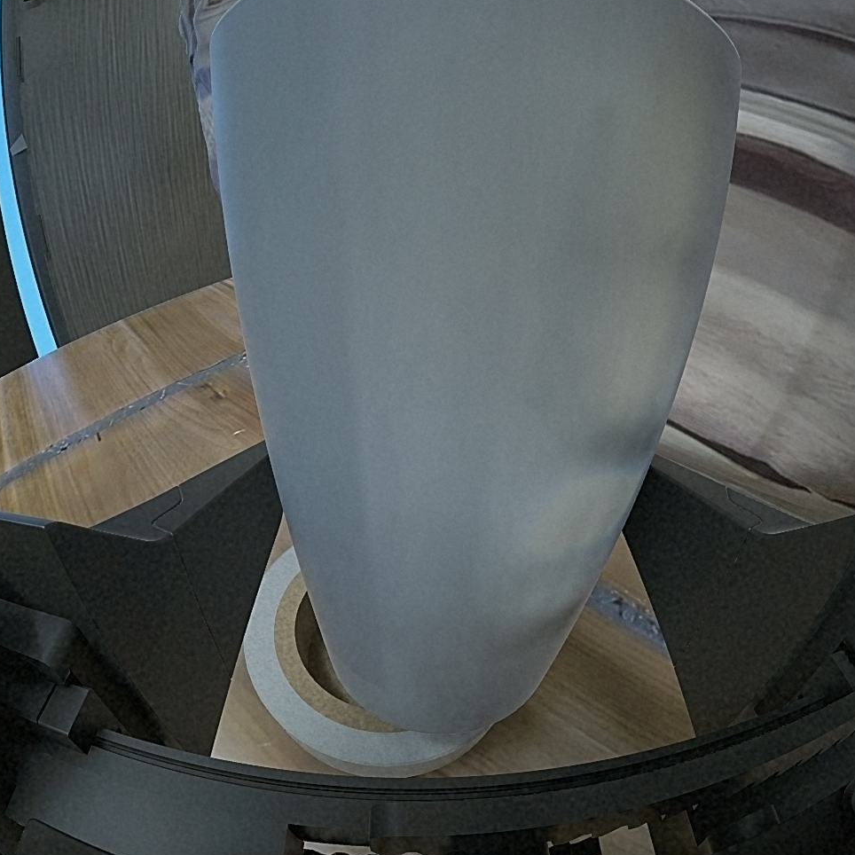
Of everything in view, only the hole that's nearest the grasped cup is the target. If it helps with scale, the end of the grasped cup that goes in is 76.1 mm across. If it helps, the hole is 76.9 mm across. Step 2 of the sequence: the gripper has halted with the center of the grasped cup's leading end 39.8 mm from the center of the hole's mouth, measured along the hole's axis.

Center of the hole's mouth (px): [385, 624]
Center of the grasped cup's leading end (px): [440, 636]
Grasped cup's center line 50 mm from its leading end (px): [451, 522]
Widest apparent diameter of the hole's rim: 182 px
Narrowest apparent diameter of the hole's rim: 158 px
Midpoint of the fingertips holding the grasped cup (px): [445, 460]
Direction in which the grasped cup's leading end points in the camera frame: [-0.02, 0.88, 0.48]
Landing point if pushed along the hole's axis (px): [431, 676]
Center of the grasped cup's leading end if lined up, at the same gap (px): [384, 575]
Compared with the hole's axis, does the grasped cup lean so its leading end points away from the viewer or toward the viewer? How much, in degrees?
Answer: Toward, 10°
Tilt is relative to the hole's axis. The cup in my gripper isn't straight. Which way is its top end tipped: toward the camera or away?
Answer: Away from the camera.
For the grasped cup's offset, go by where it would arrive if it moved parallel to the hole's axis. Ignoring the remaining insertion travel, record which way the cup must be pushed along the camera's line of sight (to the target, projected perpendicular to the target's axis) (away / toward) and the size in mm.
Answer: Away, 22 mm
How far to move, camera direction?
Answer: 22 mm away from the camera.
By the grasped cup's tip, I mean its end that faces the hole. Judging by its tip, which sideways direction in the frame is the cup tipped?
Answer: Right
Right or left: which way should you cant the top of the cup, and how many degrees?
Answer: Right, 2 degrees
